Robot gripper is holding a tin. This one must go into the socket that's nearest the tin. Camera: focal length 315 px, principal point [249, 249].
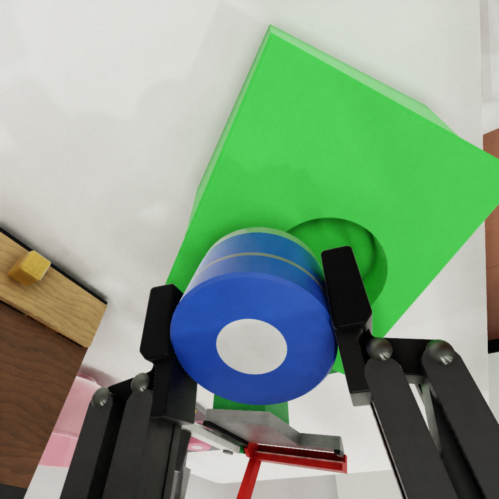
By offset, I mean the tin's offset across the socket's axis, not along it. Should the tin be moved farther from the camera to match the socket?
Yes
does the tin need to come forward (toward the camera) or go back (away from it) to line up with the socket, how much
back, 9.2 mm
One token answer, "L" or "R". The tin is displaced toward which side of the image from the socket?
L
